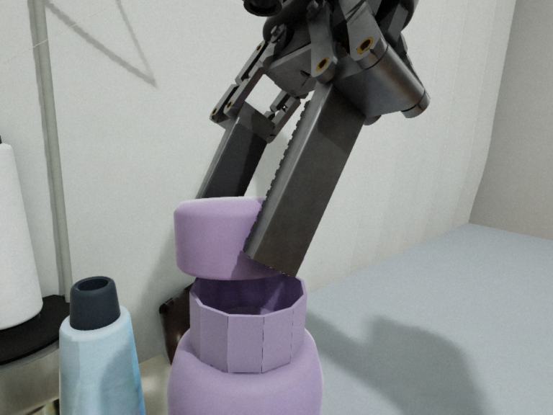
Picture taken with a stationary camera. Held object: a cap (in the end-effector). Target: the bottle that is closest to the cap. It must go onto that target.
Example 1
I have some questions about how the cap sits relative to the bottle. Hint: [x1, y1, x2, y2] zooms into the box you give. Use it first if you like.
[150, 170, 360, 380]
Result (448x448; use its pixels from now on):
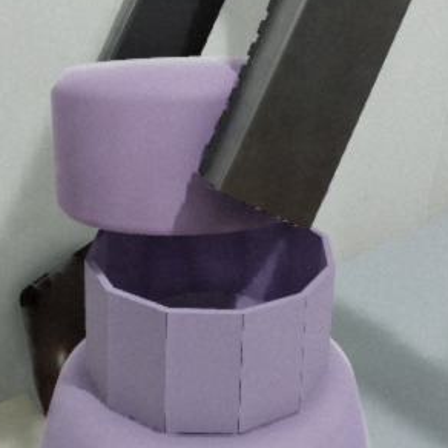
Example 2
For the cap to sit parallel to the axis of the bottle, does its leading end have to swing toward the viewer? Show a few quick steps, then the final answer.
If it were straight, the cap would be seen about 68° from end-on
It's seen about 75° from end-on
Its rear end leans 75 - 68 = 7° away from the viewer, so its leading end points toward the viewer
Answer: no
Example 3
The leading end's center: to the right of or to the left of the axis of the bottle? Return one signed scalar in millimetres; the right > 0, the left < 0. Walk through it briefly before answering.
Leading end at (196, 193), bottle at (212, 247)
Gap along the axis ≈ 8.6 mm
Pushed straight on, it lands at (195, 231)
Its miss has a component of 17.6 px to the left
Scale that way ≈ 4.86 px/mm
Offset = 17.6 / 4.86 = 3.6 mm
Answer: -3.6
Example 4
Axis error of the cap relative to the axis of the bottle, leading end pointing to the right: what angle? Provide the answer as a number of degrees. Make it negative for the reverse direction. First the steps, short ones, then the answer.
Leading end at (196, 193)
20 mm back along its center line: (193, 98)
If it were straight, that would be at (198, 100)
The difference has a component of 5.1 px to the left
At about 4.94 px/mm, that's 5.1 / 4.94 = 1.0 mm
Its rear end leans asin(1.0 / 20) = 3° that way, so its leading end points to the right
Answer: +3
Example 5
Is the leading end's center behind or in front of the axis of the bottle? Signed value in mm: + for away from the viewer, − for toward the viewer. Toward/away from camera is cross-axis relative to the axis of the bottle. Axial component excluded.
+7.1
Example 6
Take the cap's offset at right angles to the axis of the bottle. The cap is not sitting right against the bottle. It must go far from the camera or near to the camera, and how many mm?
Near to the camera, by 7.1 mm.
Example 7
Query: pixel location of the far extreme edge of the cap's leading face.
(199, 164)
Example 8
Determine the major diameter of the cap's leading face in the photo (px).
272 px
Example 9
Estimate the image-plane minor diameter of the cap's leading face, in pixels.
72 px
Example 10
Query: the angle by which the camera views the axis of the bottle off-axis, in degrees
63 deg
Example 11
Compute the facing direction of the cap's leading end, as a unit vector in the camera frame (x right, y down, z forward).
[0.02, 0.99, 0.10]
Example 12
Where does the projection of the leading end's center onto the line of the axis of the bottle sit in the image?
(213, 207)
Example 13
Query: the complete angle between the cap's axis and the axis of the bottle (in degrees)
8 deg
